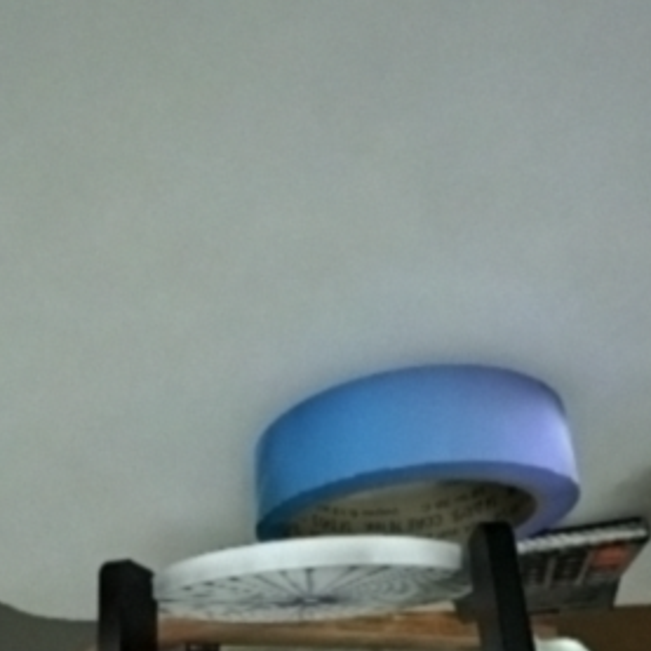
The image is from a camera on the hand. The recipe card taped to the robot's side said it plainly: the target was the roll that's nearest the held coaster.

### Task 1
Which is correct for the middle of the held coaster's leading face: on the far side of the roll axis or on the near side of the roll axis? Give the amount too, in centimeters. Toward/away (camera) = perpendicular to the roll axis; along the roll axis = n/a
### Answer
Hard to tell from this view: probably between 0.70 cm to the near side and 0.30 cm to the far side. A closer look or another angle would help.
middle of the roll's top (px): [408, 528]
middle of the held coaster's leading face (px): [314, 578]
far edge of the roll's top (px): [400, 564]
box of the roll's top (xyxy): [255, 460, 579, 566]
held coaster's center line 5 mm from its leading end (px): [315, 593]
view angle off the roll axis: 73°
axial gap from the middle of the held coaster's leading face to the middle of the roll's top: 1.32 cm
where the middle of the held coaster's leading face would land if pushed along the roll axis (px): [311, 539]
